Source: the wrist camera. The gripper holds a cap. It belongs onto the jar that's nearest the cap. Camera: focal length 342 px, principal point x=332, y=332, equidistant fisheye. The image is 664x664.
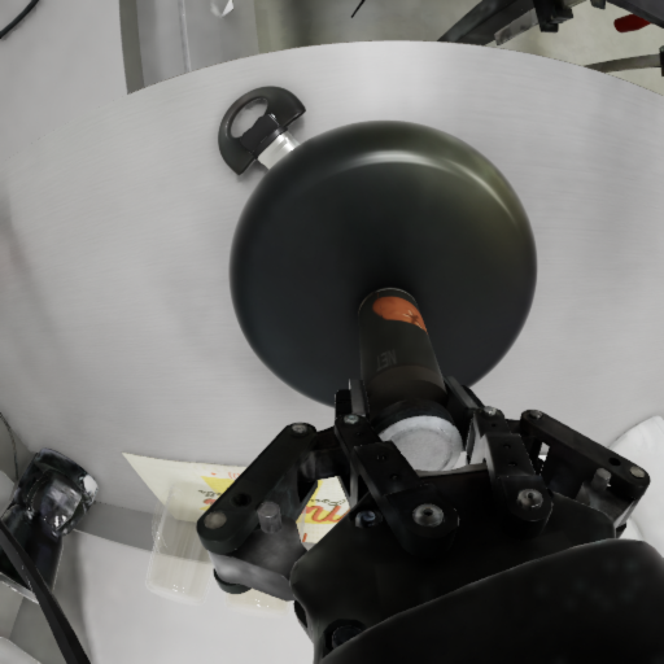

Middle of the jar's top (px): x=407, y=412
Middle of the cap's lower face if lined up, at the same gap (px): x=410, y=432
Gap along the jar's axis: 12 mm
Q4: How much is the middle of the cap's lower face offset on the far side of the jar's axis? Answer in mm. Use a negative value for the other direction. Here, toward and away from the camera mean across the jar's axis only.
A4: 3
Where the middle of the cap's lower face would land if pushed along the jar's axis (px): x=406, y=418
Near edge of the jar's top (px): x=401, y=380
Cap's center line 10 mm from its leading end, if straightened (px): x=412, y=455
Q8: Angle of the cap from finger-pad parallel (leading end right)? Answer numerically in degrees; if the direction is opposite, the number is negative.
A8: -1
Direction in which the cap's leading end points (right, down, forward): [-0.01, -0.37, 0.93]
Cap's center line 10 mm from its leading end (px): x=414, y=452
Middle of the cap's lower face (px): x=409, y=437
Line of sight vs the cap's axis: 42°
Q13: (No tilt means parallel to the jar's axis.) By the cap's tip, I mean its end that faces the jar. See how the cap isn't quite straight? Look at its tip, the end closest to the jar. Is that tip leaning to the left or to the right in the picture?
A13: Left
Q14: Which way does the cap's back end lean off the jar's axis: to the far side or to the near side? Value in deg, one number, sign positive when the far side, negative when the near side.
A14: -10
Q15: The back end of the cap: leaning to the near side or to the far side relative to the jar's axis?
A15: Near side
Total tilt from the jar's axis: 12°
